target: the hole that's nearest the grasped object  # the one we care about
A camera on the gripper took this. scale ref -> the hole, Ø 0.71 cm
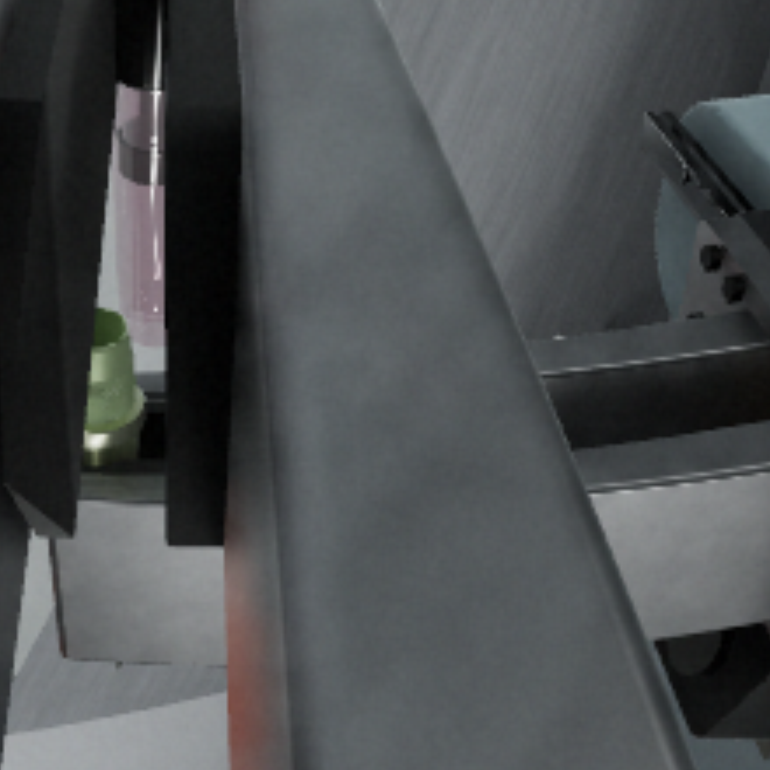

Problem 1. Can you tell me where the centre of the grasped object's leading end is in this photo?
(155, 329)
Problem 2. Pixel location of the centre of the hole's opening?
(90, 327)
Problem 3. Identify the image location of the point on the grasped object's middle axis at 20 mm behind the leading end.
(154, 162)
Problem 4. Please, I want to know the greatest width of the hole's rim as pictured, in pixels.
68
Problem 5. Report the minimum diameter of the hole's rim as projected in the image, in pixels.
39
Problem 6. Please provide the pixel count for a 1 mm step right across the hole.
9.5
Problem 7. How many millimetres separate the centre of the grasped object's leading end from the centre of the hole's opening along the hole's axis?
5.8 mm
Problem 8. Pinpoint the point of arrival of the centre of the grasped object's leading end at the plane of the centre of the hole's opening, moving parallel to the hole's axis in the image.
(155, 374)
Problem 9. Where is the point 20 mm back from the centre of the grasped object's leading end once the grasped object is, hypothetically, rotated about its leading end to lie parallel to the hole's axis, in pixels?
(155, 151)
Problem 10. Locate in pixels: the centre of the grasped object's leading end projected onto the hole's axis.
(89, 283)
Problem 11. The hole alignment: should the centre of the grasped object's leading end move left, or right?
Left
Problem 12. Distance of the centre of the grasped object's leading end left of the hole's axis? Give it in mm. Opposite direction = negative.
-6.5
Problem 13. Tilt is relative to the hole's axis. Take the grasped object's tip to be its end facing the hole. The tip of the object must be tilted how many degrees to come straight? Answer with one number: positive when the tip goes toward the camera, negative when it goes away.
+5°
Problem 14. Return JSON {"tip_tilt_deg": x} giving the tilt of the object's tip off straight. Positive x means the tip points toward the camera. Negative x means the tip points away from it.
{"tip_tilt_deg": -5}
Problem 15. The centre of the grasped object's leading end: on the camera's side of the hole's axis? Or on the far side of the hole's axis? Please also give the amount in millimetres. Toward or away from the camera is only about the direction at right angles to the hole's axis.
8.2 mm to the camera's side
